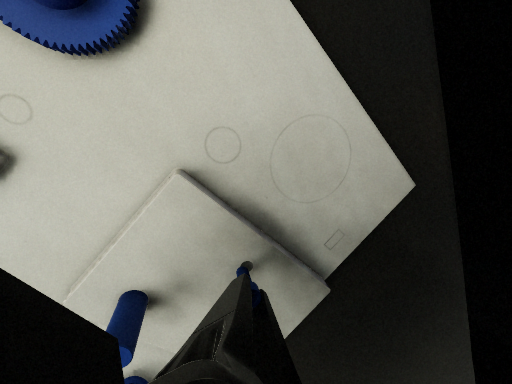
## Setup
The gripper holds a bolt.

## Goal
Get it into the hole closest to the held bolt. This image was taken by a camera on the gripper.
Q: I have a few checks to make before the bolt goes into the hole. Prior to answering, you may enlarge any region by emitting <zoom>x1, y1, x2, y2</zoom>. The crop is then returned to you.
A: <zoom>180, 200, 280, 300</zoom>
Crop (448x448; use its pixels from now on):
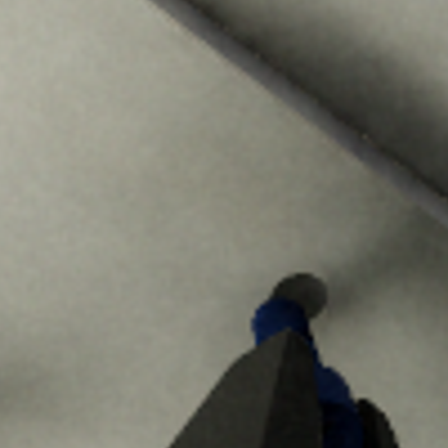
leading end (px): x=277, y=319
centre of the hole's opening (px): x=298, y=299
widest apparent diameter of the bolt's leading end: 55 px
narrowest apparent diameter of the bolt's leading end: 47 px
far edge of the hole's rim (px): x=306, y=322
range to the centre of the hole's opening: 15.8 cm
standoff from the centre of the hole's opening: 2.1 mm
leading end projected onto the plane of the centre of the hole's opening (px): x=275, y=310
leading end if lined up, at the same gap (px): x=301, y=308
